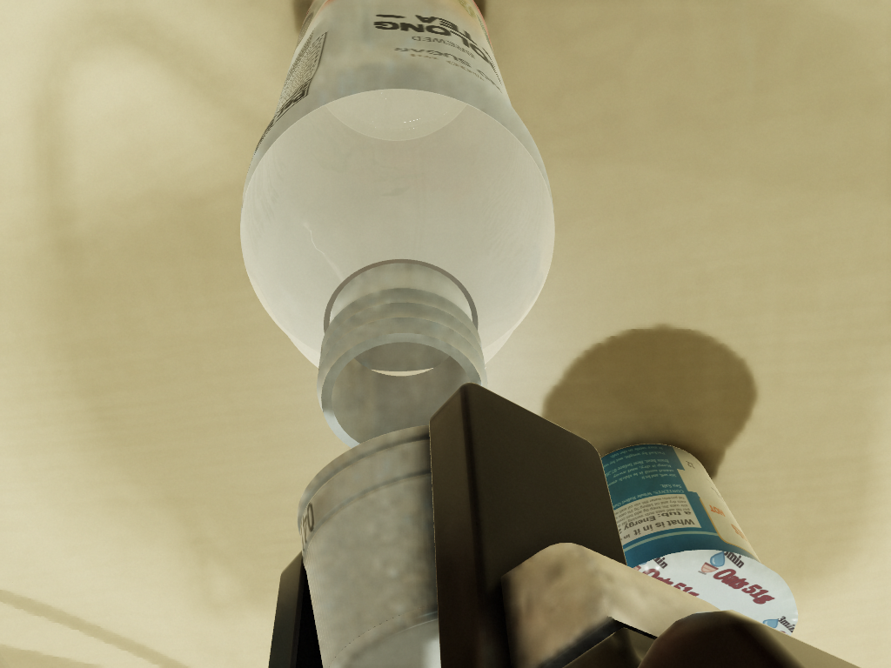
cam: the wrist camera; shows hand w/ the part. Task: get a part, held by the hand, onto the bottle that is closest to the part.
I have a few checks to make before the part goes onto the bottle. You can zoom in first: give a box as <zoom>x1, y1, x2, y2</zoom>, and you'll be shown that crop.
<zoom>120, 190, 590, 660</zoom>
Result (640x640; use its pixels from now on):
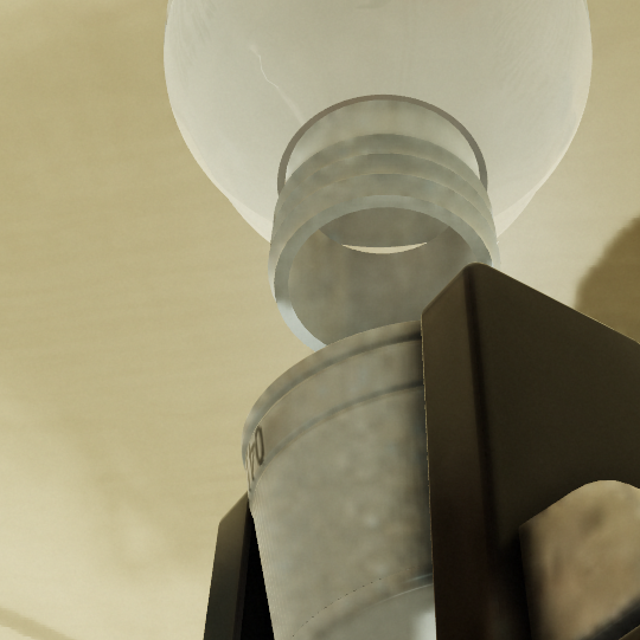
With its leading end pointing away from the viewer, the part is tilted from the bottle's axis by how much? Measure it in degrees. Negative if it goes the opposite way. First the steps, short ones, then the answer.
If it were straight, the part would be seen about 44° from end-on
It's seen about 57° from end-on
Its back end leans 57 - 44 = 13° away from the viewer, so its leading end points toward the viewer
Answer: -13
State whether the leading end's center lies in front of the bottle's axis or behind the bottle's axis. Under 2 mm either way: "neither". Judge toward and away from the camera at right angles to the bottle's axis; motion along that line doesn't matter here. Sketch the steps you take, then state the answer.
Leading end at [407, 421], bottle at [385, 287]
Gap along the axis ≈ 20.8 mm
Pushed straight on, it lands at [402, 291]
Its miss has a component of 4.4 px away from the viewer
Scale that way ≈ 6.98 px/mm
Offset = 4.4 / 6.98 = 0.6 mm
Answer: neither
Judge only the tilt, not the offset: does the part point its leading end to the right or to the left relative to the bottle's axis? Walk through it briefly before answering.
Leading end at [407, 421]
10 mm back along its center line: [427, 512]
If it were straight, that would be at [411, 500]
The difference has a component of 16.4 px to the right
At about 10.95 px/mm, that's 16.4 / 10.95 = 1.5 mm
Its back end leans asin(1.5 / 10) = 9° that way, so its leading end points to the left
Answer: Left
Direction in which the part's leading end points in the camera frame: [-0.20, -0.70, 0.68]
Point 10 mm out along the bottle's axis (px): [386, 345]
